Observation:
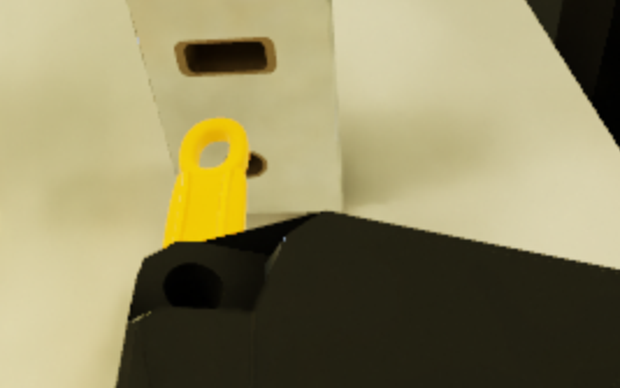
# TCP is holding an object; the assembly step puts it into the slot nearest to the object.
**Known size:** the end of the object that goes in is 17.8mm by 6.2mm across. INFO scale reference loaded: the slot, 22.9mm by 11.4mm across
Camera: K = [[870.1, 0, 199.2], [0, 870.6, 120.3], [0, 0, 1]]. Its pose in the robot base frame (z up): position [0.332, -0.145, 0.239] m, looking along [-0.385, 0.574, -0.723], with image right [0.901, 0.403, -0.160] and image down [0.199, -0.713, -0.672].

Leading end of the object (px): x=218, y=124
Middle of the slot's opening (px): x=225, y=57
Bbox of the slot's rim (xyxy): [184, 41, 267, 73]
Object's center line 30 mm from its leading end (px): x=207, y=206
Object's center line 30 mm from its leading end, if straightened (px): x=207, y=215
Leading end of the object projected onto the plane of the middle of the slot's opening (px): x=224, y=68
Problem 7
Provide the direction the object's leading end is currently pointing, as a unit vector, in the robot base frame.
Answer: [-0.33, 0.94, -0.11]
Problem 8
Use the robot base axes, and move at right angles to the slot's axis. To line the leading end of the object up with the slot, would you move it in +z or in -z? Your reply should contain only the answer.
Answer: +z
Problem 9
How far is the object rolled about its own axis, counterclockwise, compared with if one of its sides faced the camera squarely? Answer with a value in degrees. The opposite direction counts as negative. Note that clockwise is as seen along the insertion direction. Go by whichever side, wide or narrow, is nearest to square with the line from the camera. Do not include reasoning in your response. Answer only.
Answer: 17
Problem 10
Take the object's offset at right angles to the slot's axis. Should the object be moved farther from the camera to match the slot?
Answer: No
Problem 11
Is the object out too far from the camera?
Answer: Yes
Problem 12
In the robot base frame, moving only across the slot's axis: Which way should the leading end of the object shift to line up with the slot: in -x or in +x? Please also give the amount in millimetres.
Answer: +x, 0.9 mm
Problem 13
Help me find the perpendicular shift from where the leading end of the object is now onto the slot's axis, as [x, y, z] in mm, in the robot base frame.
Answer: [0.9, 0.3, 4.4]
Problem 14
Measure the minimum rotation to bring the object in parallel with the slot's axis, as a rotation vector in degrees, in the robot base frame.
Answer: [6, 2, -1]
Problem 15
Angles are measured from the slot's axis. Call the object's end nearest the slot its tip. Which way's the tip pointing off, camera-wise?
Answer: Away from the camera.
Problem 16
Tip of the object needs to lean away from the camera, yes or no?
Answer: No
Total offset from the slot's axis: 4.5 mm
